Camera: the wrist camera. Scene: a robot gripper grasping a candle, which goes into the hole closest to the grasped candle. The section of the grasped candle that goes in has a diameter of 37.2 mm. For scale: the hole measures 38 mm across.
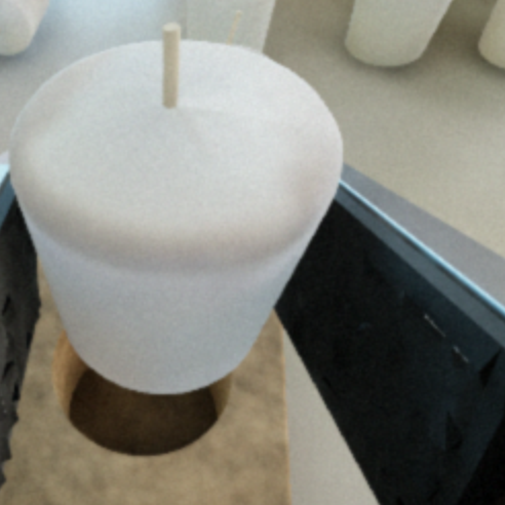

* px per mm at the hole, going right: 4.7
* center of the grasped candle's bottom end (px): (157, 306)
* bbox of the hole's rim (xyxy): [51, 289, 232, 456]
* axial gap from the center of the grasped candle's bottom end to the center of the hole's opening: 24 mm
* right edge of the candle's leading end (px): (255, 308)
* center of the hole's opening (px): (140, 363)
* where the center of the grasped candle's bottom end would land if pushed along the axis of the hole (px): (156, 364)
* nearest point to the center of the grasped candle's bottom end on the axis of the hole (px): (137, 306)
